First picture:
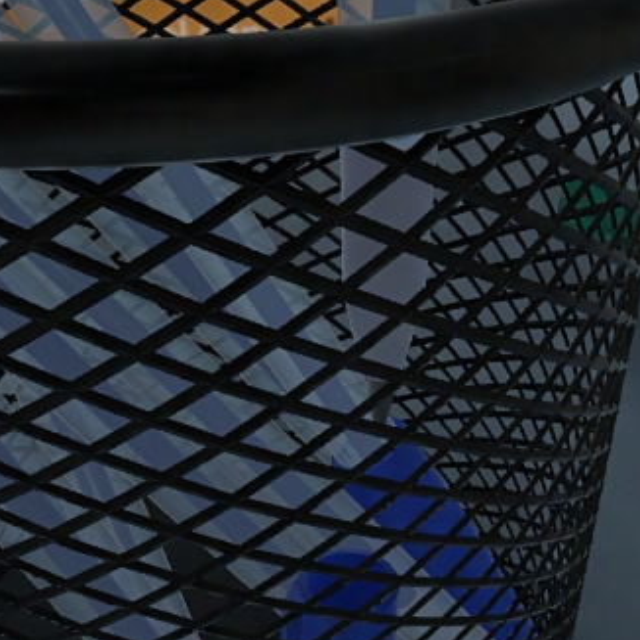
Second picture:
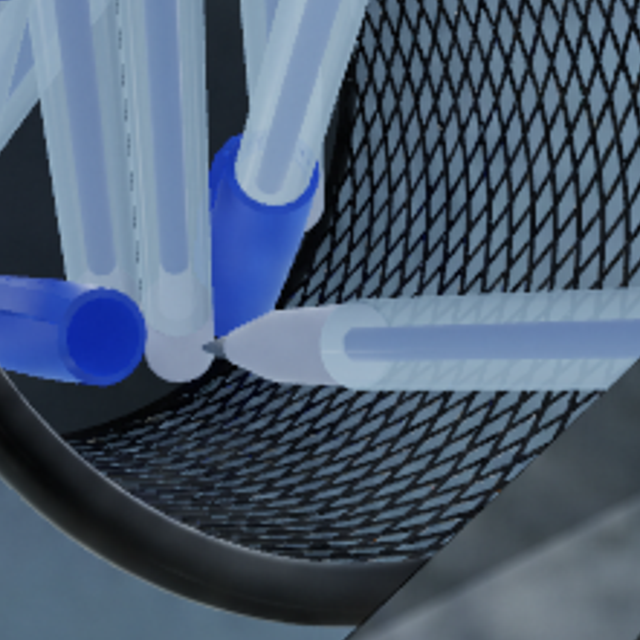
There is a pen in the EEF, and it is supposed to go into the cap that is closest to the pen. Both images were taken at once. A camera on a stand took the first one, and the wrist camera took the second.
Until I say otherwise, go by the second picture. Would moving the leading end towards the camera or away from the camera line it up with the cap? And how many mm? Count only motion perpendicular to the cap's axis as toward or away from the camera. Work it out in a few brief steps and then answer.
The second picture: leading end at (204, 347), cap at (103, 336)
The first picture: leading end at (379, 435), cap at (348, 581)
Let g be the gap along the axis, d the offset away from the second picture's camera, and s the offset downward in the second picture
s ≈ -0.4 mm
In the second picture it looks 9.2 mm out along the axis: 0.42 g + 0.91 d = 9.2
In the first picture it looks 12.2 mm out along the axis: 0.71 g + 0.43 d - 0.55 s = 12.2
Solving: g = 14.9 mm, d = 3.2 mm
=> 3.2 mm towards
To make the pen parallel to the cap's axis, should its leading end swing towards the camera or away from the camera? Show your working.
Leading end at (204, 347)
50 mm back along its center line: (538, 340)
If it were straight, that would be at (500, 393)
The difference has a component of 32.2 px away from the camera
At about 10.89 px/mm, that's 32.2 / 10.89 = 3.0 mm
Its rear end leans asin(3.0 / 50) = 3° that way, so its leading end points towards the camera
=> Away
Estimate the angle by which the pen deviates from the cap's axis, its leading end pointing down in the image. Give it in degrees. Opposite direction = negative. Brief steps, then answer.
Leading end at (204, 347)
50 mm back along its center line: (538, 340)
If it were straight, that would be at (500, 393)
The difference has a component of 58.1 px up in the image
At about 13.05 px/mm, that's 58.1 / 13.05 = 4.5 mm
Its rear end leans asin(4.5 / 50) = 5° that way, so its leading end points down in the image
=> 5
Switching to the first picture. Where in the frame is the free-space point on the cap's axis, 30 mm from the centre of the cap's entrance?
(356, 290)
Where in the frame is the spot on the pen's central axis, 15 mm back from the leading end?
(384, 267)
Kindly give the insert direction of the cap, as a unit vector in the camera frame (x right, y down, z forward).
[-0.03, 0.77, 0.63]
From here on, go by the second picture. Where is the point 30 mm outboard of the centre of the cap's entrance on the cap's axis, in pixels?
(250, 359)
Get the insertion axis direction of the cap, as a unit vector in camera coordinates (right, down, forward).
[-0.55, -0.03, 0.84]
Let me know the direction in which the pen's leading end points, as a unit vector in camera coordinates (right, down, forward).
[-0.61, 0.05, 0.79]
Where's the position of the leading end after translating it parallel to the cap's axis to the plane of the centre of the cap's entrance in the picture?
(134, 337)
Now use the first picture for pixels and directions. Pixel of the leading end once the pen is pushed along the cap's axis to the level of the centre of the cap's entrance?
(372, 564)
